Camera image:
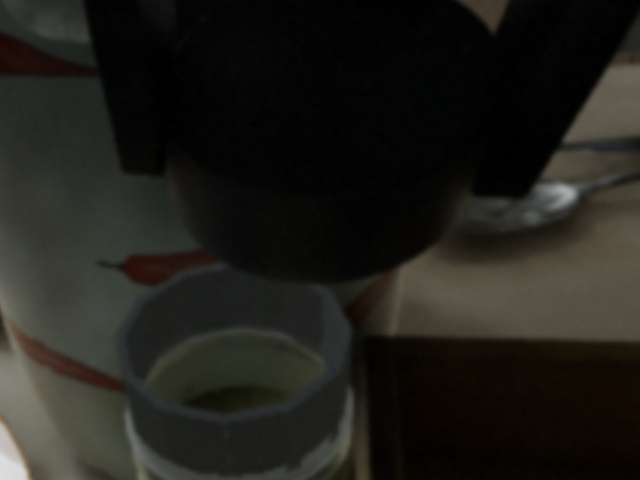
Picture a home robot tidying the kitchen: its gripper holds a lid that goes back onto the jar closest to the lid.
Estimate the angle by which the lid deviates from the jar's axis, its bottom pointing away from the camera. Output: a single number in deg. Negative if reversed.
15.2
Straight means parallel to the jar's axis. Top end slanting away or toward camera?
toward
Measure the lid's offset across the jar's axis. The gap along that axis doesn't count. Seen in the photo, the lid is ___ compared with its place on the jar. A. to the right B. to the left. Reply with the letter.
A
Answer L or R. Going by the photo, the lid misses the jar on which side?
R
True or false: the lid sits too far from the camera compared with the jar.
True
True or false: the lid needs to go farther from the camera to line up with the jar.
False
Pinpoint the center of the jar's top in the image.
[228, 331]
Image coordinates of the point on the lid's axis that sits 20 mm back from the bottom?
[324, 69]
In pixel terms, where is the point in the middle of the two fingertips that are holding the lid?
[313, 149]
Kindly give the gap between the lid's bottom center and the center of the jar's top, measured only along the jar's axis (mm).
27.1 mm
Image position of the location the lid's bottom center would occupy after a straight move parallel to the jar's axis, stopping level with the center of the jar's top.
[313, 287]
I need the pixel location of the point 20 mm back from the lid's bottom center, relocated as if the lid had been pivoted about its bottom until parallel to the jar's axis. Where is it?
[317, 50]
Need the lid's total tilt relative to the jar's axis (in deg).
15.3 degrees
